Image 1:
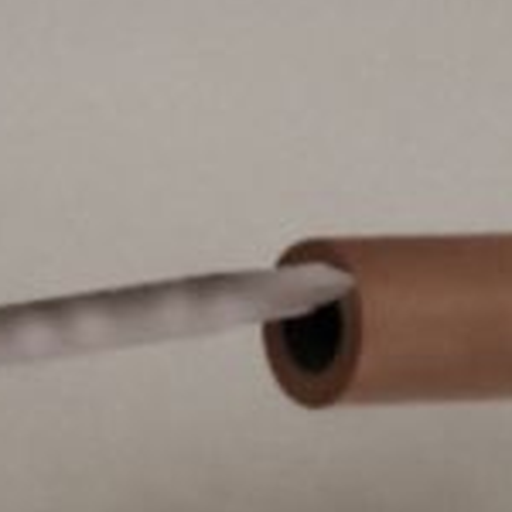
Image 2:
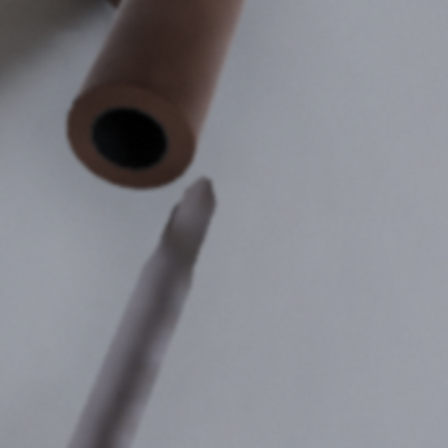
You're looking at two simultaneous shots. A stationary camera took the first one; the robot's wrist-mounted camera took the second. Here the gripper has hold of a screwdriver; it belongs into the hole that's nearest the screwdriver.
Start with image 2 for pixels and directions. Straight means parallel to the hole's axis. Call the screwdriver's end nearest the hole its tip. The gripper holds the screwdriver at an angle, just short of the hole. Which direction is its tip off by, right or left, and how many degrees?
Right, 3 degrees
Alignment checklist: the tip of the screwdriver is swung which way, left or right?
right
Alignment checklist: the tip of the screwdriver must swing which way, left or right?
left
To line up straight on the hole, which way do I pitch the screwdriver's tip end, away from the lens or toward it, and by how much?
Away from the lens, 5°
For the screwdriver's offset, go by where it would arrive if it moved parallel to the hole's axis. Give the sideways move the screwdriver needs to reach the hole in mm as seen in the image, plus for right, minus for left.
-8.9 mm
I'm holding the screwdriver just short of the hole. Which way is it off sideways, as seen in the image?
Right.
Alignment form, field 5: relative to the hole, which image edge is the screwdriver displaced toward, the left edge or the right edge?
Right edge
